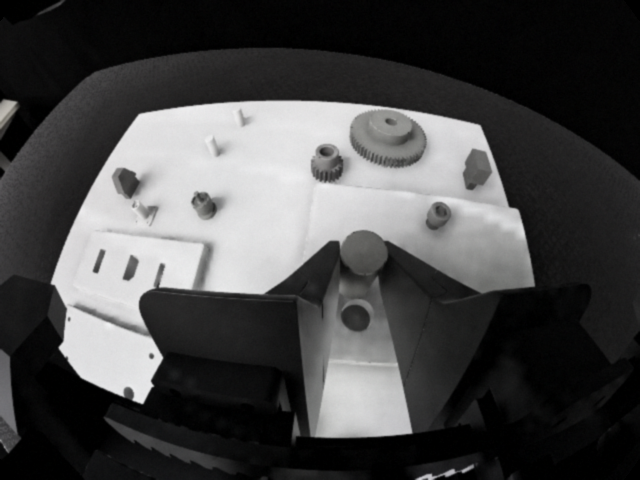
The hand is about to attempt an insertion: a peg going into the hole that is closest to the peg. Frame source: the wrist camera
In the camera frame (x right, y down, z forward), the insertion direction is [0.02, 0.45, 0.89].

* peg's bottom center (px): (353, 283)
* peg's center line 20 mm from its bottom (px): (356, 273)
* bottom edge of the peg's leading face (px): (353, 299)
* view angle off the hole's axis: 12°
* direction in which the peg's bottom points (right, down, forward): [0.04, 0.37, 0.93]
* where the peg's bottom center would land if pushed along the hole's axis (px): (352, 286)

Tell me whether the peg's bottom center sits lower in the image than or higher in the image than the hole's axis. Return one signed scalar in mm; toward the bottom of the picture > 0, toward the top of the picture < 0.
-15

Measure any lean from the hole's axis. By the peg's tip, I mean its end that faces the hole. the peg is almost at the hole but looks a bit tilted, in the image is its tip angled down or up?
its tip is angled up.

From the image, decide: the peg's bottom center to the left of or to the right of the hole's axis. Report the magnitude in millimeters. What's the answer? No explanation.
2 mm left

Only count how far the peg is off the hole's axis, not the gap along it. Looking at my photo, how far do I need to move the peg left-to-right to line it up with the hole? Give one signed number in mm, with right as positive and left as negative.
+2 mm
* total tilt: 5°
